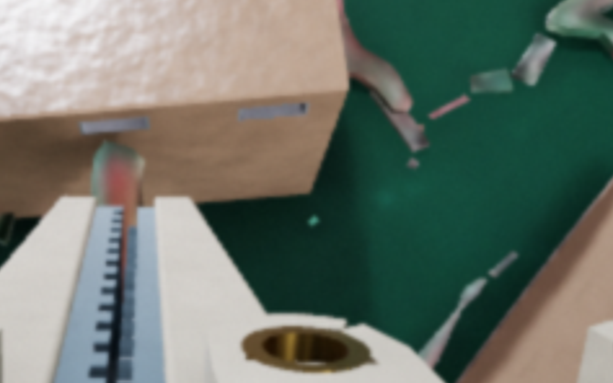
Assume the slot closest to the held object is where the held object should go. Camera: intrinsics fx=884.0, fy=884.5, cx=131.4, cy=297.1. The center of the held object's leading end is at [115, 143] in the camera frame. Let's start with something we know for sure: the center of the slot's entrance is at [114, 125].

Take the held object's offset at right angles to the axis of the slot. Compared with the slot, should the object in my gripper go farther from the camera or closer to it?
It should go closer to the camera.
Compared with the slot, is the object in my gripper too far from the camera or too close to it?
It's too far from the camera.
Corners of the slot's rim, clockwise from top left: [82, 123], [144, 117], [145, 128], [84, 133]
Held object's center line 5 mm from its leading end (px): [116, 179]
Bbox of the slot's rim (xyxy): [82, 117, 145, 133]
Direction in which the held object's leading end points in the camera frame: [-0.05, -0.97, 0.24]
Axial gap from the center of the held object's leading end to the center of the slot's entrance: 1.5 mm
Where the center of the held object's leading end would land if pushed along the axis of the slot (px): [114, 132]
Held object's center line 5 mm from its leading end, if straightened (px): [117, 178]
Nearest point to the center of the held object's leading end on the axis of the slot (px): [115, 136]
